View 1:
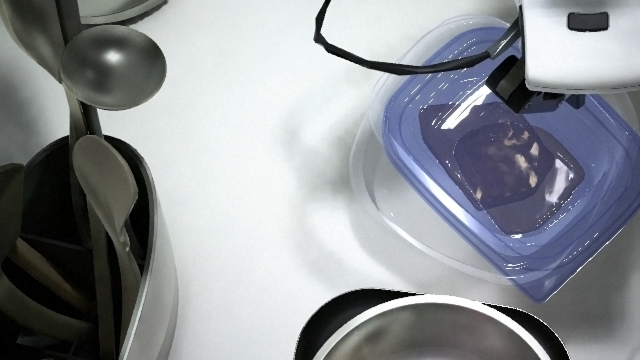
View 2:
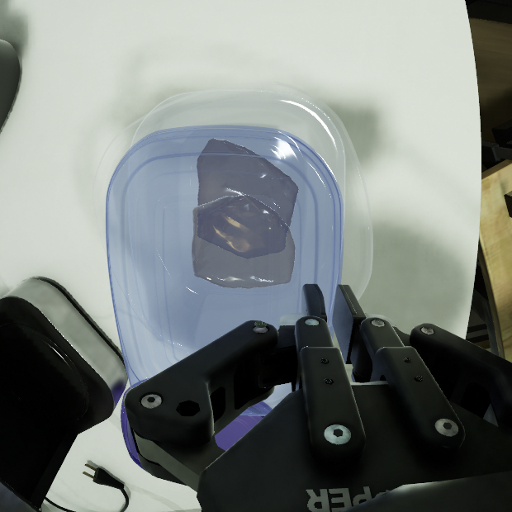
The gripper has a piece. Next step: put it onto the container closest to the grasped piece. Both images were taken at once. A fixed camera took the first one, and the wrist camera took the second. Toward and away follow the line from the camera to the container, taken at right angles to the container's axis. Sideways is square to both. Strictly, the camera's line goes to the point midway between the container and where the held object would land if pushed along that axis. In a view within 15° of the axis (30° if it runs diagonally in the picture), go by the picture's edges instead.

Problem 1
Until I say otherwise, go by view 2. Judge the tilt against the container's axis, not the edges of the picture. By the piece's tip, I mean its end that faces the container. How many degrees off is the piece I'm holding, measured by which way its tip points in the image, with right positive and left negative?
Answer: 4°
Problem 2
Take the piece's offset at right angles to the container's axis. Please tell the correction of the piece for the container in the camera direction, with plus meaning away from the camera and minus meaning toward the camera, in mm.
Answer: -24.1 mm
